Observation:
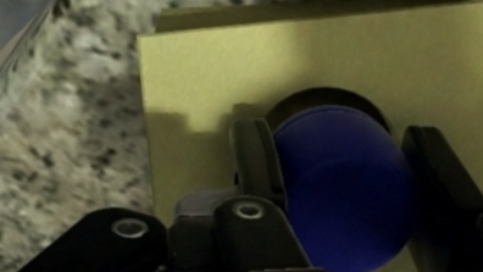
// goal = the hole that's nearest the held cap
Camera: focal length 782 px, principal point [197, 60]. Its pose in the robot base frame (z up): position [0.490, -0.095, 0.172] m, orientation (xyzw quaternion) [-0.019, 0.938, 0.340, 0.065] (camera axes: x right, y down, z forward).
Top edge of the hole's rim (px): [325, 86]
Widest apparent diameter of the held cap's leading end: 135 px
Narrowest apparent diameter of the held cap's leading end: 120 px

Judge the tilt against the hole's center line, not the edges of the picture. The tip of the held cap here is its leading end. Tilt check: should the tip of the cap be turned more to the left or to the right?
right

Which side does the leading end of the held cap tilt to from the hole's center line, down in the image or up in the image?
Up

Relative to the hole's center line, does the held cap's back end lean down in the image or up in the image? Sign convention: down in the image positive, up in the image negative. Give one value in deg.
17
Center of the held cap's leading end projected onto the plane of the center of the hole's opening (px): [324, 162]

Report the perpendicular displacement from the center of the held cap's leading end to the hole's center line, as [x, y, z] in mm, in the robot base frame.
[-0.2, 0.1, 0.1]
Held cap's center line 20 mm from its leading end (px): [343, 209]
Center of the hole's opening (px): [325, 162]

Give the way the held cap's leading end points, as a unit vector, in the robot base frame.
[0.15, 0.37, -0.92]
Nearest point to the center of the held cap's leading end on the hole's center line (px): [326, 166]

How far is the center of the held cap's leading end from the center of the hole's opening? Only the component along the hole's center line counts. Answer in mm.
Hard to tell when looking along the axis: about 3 to 22 mm. A look from the side would settle it.
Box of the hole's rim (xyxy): [249, 86, 403, 238]
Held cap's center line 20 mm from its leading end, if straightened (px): [330, 180]
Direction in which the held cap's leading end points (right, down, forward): [-0.02, -0.31, 0.95]
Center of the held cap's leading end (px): [325, 165]
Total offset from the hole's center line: 0 mm
